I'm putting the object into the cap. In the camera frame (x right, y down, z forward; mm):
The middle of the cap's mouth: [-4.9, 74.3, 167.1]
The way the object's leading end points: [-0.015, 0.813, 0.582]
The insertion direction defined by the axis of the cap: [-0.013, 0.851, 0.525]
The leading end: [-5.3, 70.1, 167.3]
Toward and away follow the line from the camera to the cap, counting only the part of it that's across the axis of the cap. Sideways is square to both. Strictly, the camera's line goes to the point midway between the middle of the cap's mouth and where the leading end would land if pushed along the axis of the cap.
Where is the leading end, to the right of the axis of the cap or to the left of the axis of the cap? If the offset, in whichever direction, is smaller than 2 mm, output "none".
none

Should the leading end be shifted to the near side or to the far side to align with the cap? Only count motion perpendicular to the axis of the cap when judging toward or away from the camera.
Near side

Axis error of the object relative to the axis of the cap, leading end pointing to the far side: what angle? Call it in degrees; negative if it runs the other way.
4
